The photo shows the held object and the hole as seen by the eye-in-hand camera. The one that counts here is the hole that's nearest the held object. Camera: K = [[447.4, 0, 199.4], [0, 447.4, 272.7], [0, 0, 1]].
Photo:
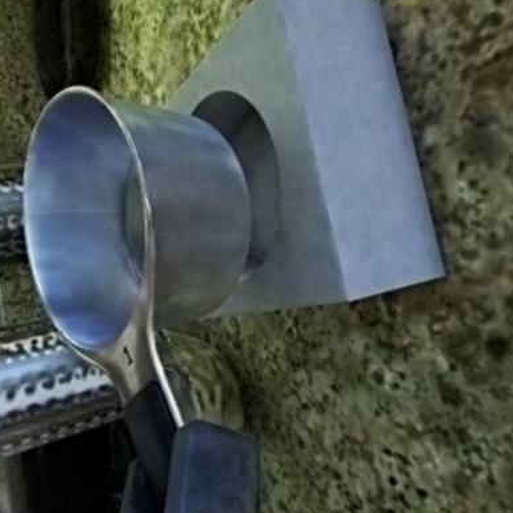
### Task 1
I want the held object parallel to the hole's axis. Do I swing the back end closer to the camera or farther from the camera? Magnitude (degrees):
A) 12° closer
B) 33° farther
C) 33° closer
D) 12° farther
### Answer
D
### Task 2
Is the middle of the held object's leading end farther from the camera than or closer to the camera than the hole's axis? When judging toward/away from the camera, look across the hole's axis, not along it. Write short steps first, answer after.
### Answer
Leading end at x=179, y=220, hole at x=219, y=190
Gap along the axis ≈ 28.7 mm
Pushed straight in, it lands at x=237, y=214
Its miss has a component of 16.3 px closer to the camera
Scale that way ≈ 1.26 px/mm
Offset = 16.3 / 1.26 = 12.9 mm
So: closer
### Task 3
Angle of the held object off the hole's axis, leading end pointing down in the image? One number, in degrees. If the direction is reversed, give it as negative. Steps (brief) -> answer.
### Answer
Leading end at x=179, y=220
50 mm back along its center line: x=61, y=225
If it were straight, that would be at x=52, y=234
The difference has a component of 9.0 px up in the image
At about 2.98 px/mm, that's 9.0 / 2.98 = 3.0 mm
Its back end leans asin(3.0 / 50) = 3° that way, so its leading end points down in the image
So: 3
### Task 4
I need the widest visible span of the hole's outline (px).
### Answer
191
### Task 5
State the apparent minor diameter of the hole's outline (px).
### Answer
104
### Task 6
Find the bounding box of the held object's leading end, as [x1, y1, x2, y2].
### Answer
[125, 117, 253, 317]
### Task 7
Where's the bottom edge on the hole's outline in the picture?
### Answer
x=227, y=281
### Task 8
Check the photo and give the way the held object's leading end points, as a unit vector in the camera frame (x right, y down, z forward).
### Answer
[0.74, -0.11, 0.66]
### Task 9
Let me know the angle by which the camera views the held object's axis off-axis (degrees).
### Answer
51
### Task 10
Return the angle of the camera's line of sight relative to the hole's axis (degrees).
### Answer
57
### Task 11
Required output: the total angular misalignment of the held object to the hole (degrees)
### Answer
12
